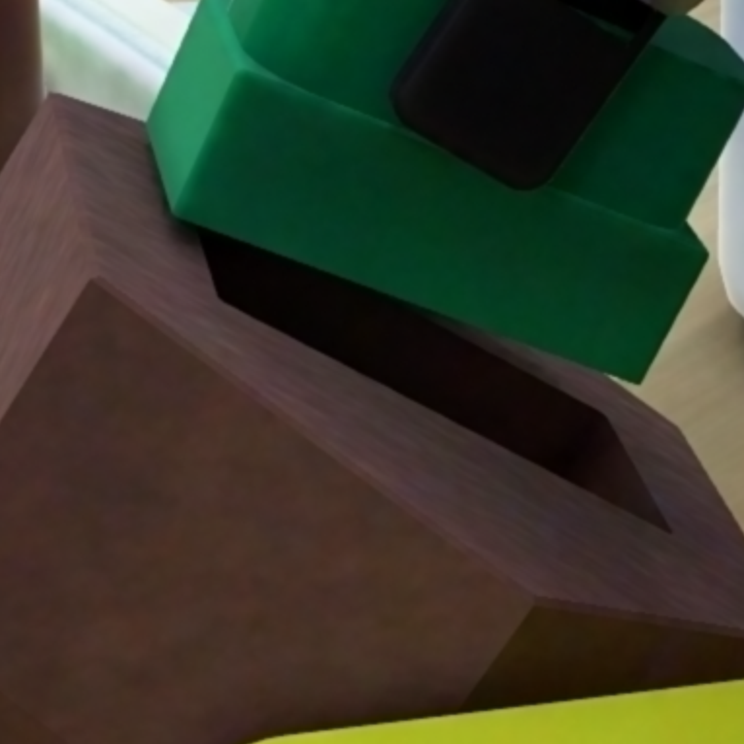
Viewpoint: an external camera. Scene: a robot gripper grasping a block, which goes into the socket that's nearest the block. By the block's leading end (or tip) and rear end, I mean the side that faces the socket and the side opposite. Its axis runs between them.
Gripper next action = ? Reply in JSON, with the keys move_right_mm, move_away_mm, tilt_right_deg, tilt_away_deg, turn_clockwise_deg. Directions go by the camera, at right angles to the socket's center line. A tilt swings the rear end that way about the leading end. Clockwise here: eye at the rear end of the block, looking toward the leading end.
{"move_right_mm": 11.1, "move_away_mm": -9.1, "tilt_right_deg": 7, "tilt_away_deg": 3, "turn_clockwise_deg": 0}
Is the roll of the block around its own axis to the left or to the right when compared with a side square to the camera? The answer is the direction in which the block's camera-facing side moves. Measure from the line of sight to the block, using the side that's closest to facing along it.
Right
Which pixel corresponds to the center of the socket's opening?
(427, 361)
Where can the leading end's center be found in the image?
(391, 252)
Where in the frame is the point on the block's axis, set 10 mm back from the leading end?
(426, 182)
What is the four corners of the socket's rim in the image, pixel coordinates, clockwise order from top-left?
(183, 188), (605, 414), (674, 536), (218, 299)
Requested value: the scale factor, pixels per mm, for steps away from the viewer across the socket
2.2
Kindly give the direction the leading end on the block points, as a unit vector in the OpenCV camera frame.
[-0.42, 0.83, 0.36]
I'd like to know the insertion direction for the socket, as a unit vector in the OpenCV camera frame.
[-0.54, 0.79, 0.31]
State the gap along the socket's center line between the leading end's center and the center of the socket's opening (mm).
6.4
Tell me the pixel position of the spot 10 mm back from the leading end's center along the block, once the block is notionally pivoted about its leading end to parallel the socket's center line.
(435, 186)
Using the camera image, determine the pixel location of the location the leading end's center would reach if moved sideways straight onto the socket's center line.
(456, 319)
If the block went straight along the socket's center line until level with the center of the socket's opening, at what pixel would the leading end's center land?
(363, 294)
